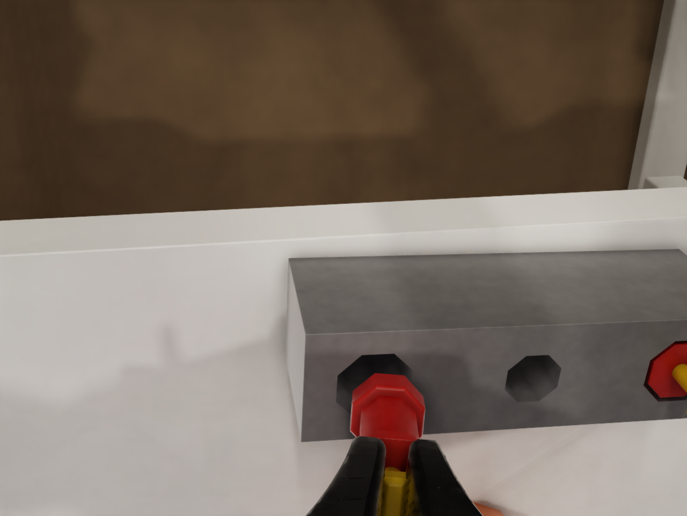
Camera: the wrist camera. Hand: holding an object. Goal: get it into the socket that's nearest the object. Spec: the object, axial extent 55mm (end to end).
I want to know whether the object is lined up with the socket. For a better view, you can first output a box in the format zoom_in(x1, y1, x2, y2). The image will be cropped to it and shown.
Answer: zoom_in(290, 266, 540, 516)
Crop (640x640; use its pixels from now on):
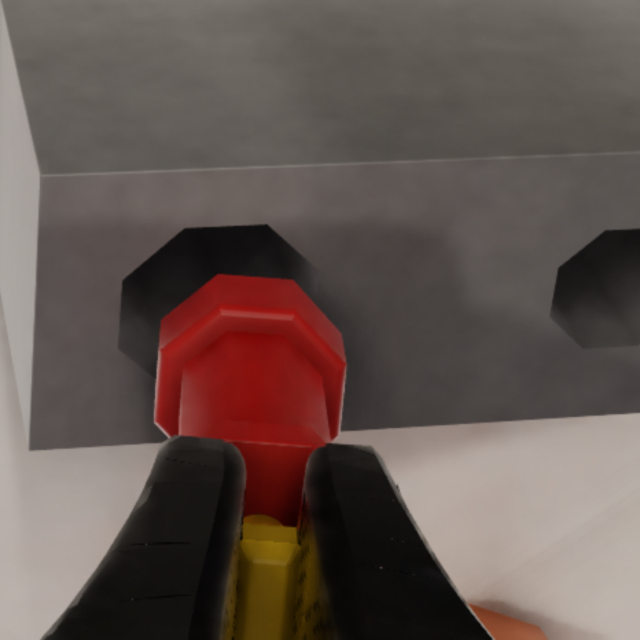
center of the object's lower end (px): (247, 357)
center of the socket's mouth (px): (218, 309)
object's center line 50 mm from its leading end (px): (261, 601)
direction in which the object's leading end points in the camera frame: [0.03, -0.22, 0.97]
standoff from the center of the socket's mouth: 6.0 mm
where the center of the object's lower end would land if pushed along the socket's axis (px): (236, 323)
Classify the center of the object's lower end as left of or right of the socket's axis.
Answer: right
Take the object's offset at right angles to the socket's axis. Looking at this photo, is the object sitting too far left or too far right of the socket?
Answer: It's sitting too far right.
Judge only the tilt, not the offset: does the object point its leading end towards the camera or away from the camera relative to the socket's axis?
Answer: away
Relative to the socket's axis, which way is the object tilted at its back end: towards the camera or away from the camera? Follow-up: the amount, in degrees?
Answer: towards, 17°
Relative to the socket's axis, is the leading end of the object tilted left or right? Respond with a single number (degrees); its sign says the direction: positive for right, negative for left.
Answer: 6
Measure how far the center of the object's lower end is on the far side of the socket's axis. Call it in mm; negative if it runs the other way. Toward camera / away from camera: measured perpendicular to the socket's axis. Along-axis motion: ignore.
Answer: 2.6
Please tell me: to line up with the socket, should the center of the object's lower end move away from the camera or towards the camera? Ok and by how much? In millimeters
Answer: towards, 2.6 mm
